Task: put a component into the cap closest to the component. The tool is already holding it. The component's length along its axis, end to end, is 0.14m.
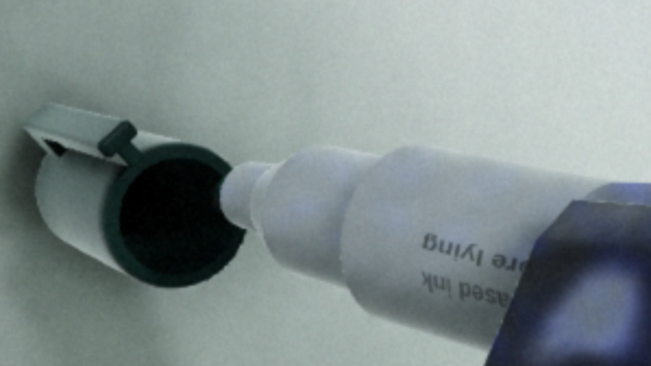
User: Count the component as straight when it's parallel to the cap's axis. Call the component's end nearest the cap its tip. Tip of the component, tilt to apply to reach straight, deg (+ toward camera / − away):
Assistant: -16°
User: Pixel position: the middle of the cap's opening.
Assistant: [179, 216]
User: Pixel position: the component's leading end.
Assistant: [224, 188]
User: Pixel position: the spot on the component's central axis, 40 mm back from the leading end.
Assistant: [484, 251]
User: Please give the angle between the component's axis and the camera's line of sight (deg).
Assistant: 37 degrees
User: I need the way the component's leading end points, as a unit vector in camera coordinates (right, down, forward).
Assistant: [-0.76, -0.14, 0.63]
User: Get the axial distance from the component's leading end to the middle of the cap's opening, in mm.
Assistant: 13 mm
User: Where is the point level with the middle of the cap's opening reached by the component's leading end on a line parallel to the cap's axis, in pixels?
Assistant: [185, 177]
